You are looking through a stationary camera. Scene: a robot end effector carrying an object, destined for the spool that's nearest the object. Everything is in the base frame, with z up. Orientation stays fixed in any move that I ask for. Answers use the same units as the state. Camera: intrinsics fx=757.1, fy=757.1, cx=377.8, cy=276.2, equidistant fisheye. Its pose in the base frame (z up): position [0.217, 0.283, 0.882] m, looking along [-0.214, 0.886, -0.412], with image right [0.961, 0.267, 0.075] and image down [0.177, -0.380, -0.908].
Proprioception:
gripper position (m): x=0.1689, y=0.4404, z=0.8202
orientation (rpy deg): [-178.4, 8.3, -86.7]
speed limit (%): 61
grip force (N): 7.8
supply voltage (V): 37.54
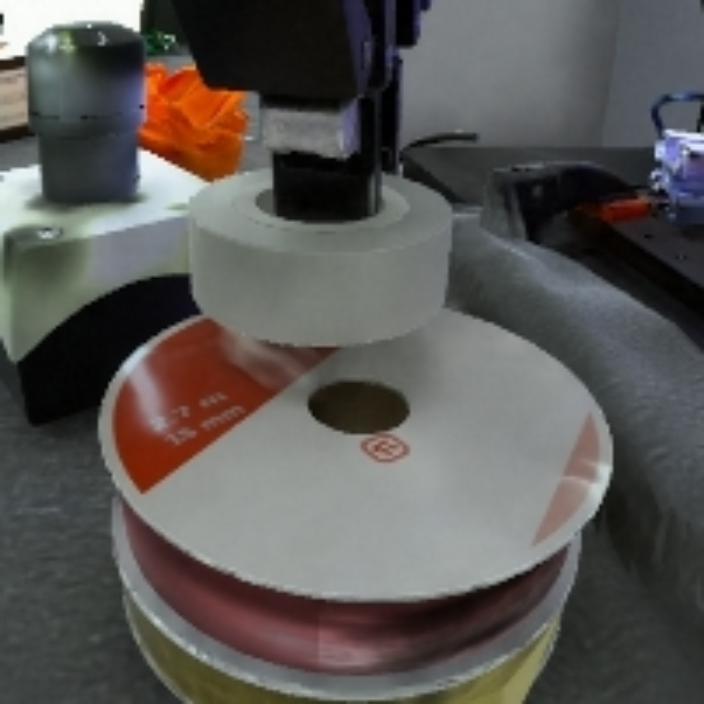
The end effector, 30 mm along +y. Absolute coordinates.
x=0.1689, y=0.4704, z=0.8202

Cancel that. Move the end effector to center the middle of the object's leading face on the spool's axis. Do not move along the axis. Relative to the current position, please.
x=0.0162, y=-0.0213, z=0.0000
